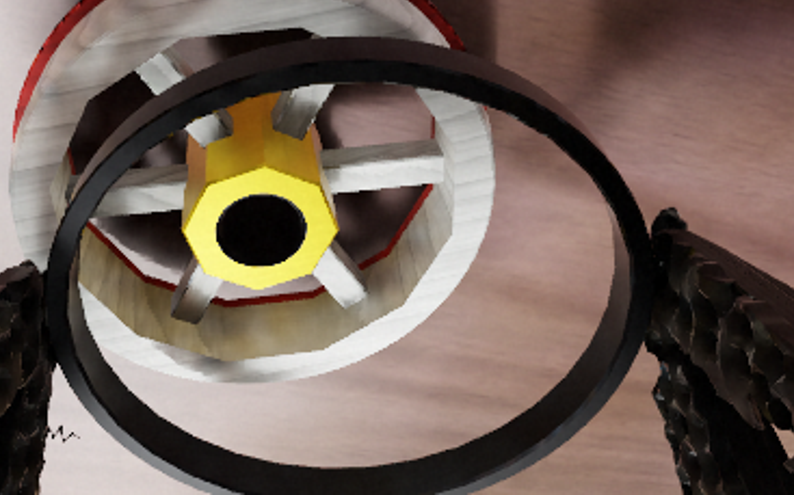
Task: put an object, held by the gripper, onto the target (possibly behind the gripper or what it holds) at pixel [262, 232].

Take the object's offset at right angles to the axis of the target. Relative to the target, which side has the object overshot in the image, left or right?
Right
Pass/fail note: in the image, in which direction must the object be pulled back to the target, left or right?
Left
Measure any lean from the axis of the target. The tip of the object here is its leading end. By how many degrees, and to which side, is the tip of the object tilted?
5° to the right
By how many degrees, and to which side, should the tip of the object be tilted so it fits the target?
5° to the left
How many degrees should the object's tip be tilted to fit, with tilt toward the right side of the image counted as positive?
-5°
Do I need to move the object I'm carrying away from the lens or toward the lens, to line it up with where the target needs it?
I need to move it toward the lens.
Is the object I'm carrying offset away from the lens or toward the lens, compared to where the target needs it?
It's offset away from the lens.
